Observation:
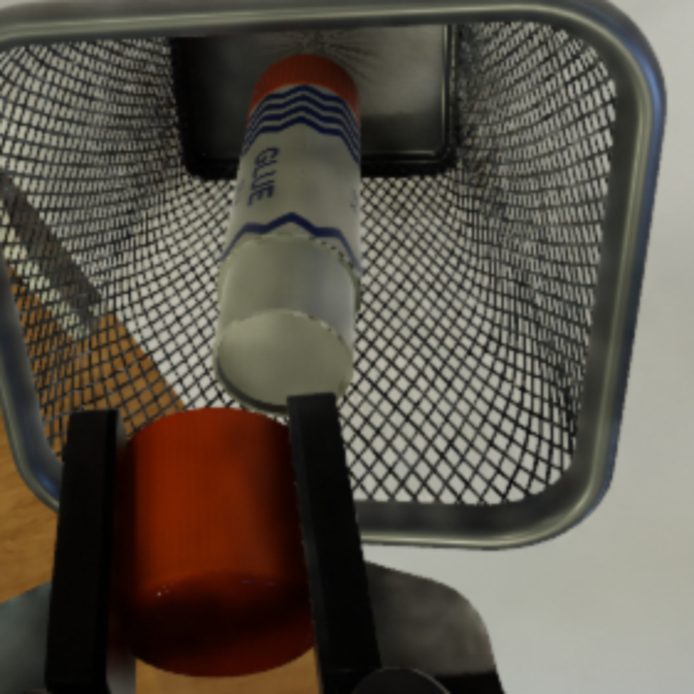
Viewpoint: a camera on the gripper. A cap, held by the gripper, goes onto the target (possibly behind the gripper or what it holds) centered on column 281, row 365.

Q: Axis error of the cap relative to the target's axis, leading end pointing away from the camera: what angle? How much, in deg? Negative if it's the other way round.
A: -8
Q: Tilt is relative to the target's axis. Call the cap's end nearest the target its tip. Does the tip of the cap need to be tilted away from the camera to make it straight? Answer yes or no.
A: yes
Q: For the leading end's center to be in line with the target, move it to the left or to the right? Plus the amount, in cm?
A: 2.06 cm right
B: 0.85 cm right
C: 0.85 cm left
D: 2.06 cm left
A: B
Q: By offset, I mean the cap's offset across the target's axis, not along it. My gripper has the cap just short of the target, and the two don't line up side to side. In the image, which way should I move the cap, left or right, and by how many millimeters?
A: Right, 8.5 mm
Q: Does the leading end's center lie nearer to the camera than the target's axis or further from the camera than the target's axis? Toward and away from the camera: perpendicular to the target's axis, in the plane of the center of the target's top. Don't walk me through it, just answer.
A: Nearer
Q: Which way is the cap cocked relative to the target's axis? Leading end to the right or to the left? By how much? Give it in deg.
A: 10 deg left
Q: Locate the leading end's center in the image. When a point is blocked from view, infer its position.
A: x=213, y=464
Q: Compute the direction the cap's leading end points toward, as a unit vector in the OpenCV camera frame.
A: [-0.02, -0.64, 0.77]
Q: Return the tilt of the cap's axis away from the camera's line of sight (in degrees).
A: 56
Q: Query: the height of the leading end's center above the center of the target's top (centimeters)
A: 2.45
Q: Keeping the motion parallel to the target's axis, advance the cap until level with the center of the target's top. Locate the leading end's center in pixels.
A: x=231, y=352
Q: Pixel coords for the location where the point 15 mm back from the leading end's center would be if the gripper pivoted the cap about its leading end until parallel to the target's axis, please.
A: x=198, y=551
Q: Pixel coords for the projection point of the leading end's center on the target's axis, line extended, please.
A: x=270, y=479
